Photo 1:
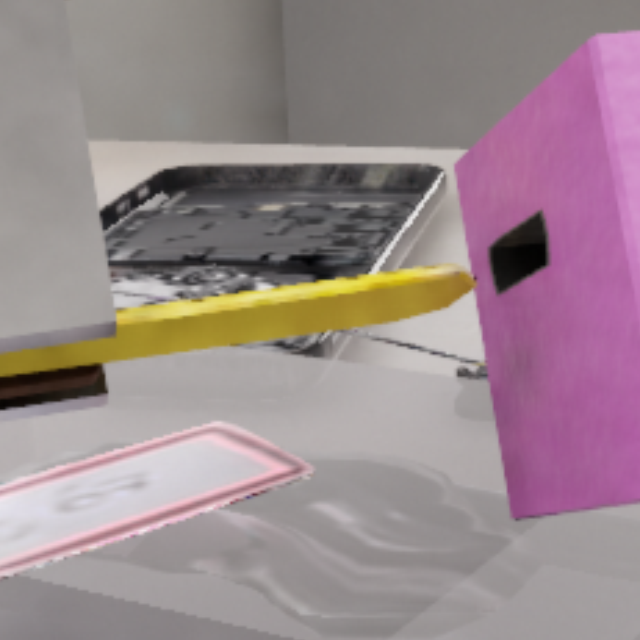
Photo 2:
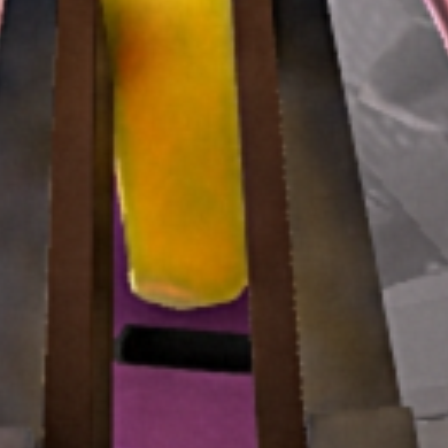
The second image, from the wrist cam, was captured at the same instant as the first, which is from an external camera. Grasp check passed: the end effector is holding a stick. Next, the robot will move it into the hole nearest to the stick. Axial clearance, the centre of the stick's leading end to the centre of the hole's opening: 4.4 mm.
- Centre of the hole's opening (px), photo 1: x=518, y=253
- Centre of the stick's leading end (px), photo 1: x=474, y=285
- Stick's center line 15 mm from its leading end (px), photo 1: x=304, y=306
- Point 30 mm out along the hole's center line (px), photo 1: x=177, y=289
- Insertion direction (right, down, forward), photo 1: [0.98, -0.09, 0.18]
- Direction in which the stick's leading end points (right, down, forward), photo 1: [0.98, -0.11, 0.17]
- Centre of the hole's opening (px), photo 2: x=196, y=350
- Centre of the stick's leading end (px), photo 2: x=194, y=306
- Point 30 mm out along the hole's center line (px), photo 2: x=170, y=168
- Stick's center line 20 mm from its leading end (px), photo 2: x=179, y=182
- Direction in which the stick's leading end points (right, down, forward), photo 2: [0.07, 0.76, 0.64]
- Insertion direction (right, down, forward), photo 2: [0.08, 0.76, 0.65]
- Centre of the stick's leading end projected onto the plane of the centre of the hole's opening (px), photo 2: x=197, y=330
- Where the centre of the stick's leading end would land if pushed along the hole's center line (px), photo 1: x=523, y=280
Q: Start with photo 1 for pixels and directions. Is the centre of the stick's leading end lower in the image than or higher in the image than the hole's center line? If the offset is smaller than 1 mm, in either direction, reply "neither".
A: Lower
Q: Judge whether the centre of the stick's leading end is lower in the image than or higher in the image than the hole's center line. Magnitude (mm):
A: 2.3 mm lower
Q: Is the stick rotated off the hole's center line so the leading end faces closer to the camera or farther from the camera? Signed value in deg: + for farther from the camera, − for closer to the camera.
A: 0
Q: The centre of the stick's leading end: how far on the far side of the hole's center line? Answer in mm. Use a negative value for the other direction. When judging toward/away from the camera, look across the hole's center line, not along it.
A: -0.6
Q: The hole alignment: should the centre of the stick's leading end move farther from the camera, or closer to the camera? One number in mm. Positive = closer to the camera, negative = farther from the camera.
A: -0.6
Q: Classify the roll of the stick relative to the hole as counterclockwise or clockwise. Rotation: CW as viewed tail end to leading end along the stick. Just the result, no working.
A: Counterclockwise
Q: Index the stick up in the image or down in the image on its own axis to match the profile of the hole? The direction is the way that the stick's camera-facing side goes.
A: Down
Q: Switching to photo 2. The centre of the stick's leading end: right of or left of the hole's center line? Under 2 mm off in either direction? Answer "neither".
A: neither
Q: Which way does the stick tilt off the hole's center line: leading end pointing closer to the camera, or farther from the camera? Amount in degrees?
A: 1 deg closer
